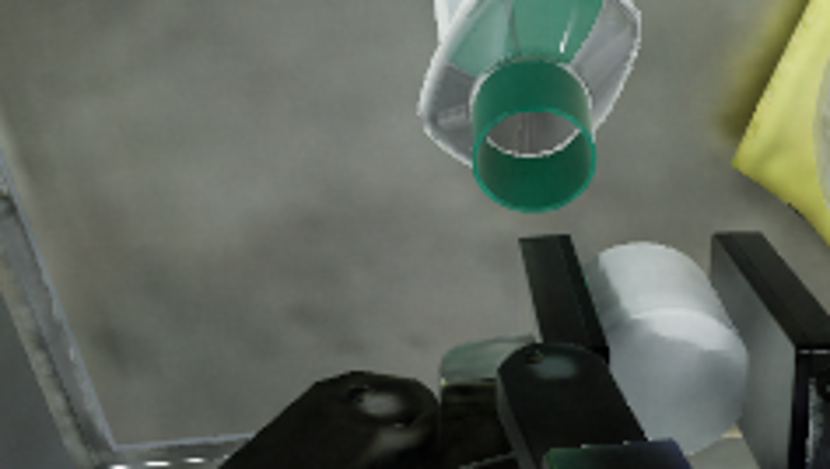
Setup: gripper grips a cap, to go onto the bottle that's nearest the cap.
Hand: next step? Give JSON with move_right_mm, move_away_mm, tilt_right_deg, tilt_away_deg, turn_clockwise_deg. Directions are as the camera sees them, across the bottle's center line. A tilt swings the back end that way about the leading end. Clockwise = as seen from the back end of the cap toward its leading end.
{"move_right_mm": -12.1, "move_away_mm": -9.0, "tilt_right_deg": -6, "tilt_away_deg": 8, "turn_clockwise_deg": 0}
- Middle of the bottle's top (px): [534, 160]
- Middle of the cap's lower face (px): [634, 315]
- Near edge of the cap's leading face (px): [625, 243]
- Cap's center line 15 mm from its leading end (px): [659, 373]
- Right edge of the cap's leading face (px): [714, 301]
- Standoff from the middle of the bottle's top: 30.1 mm
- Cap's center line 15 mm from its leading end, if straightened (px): [647, 388]
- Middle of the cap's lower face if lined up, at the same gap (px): [542, 273]
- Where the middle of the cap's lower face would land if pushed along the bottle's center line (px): [614, 198]
